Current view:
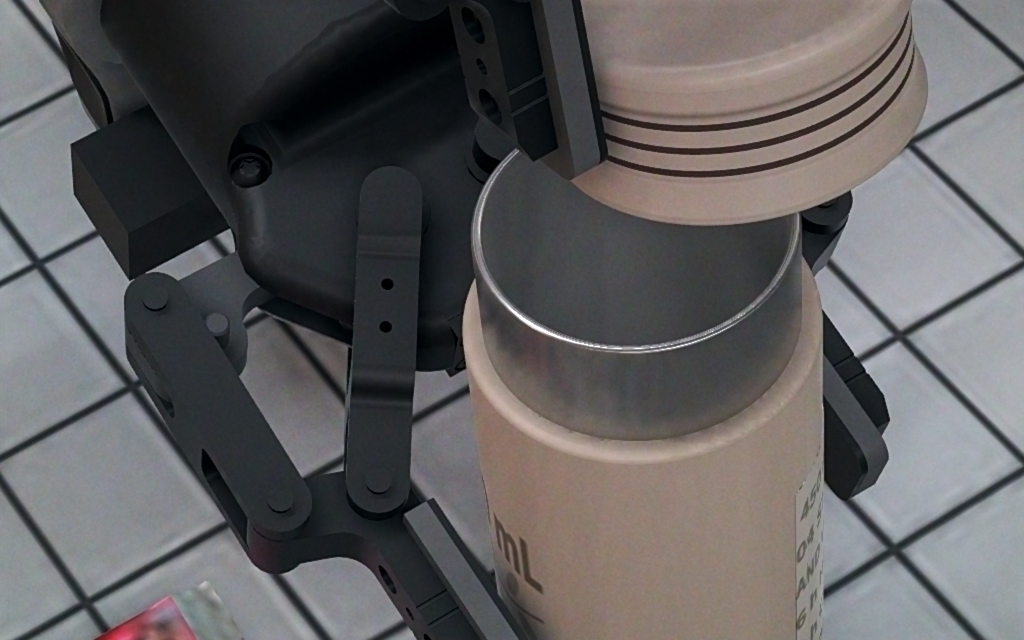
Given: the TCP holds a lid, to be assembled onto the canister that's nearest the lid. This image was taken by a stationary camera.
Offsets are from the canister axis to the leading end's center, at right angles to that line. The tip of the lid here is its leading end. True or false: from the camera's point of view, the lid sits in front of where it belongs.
False

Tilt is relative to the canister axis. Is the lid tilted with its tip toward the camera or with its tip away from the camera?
It's tilted 10° with its tip toward the camera.

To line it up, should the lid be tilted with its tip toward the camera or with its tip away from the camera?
Tilt it 10° with its tip away from the camera.

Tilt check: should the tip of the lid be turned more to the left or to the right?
left

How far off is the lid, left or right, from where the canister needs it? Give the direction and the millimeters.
18 mm right

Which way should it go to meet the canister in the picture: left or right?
Left
